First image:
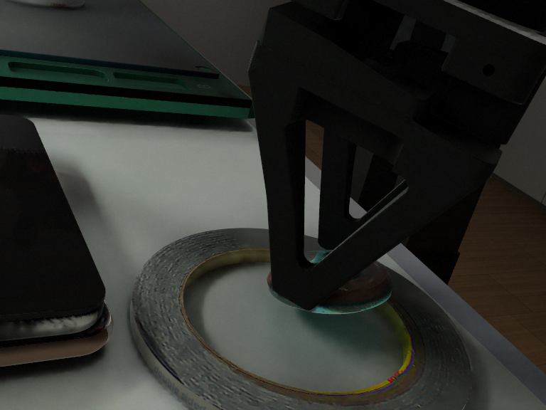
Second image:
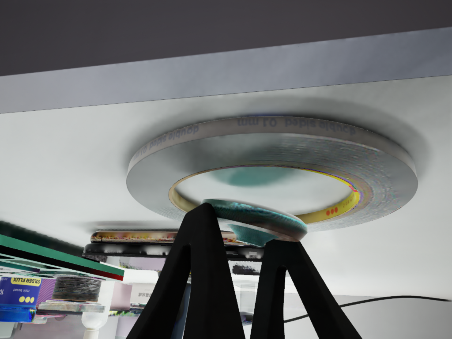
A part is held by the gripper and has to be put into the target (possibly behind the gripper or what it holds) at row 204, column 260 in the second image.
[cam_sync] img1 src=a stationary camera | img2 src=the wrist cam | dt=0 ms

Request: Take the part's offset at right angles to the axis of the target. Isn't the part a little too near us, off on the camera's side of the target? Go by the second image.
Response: Yes

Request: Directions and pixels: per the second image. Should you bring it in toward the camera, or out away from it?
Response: Out away from it

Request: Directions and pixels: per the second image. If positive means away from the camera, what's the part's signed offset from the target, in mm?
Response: -11.8 mm

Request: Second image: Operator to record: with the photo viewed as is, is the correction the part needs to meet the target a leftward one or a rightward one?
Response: Rightward

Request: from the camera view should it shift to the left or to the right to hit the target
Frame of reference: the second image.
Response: to the right

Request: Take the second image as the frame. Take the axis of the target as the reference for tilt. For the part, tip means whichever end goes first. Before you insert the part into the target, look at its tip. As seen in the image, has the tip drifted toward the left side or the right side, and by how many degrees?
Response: The right side, 12 degrees

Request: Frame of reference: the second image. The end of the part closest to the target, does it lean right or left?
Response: It leans right.

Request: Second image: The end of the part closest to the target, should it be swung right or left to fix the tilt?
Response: It should be swung left.

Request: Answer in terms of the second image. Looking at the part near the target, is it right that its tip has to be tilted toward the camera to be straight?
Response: No

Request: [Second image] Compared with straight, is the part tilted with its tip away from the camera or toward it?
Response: It's tilted with its tip toward the camera.

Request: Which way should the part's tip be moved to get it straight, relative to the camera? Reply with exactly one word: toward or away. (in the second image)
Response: away
